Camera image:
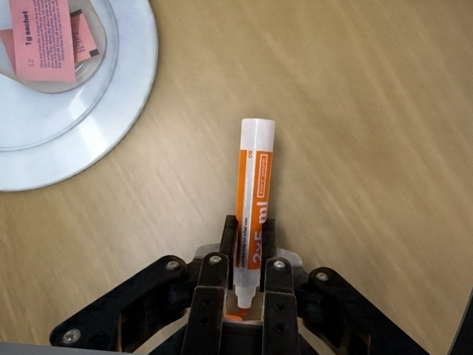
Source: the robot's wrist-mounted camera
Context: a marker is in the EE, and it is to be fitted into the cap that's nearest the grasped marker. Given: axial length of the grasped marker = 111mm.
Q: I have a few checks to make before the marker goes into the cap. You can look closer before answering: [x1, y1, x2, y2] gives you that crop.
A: [200, 240, 300, 340]
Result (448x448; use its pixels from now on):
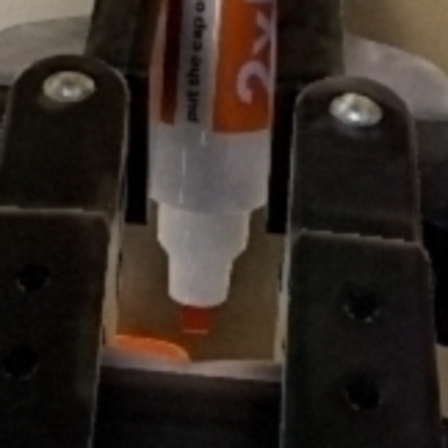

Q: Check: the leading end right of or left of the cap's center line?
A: right

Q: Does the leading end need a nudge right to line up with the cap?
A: no
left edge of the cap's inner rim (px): [80, 345]
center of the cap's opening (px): [130, 349]

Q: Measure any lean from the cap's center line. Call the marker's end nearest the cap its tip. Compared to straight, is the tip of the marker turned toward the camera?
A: No

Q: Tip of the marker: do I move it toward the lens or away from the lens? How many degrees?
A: Toward the lens, 11.7°
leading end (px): [194, 337]
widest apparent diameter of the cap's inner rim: 99 px
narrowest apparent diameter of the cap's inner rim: 24 px
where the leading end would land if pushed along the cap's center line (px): [192, 359]
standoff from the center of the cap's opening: 0.3 cm

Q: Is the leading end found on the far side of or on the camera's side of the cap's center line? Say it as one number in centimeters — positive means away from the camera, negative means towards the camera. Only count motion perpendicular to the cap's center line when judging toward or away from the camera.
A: -0.2

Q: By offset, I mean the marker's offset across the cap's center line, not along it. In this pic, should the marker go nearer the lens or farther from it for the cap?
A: Farther
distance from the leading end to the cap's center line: 0.8 cm
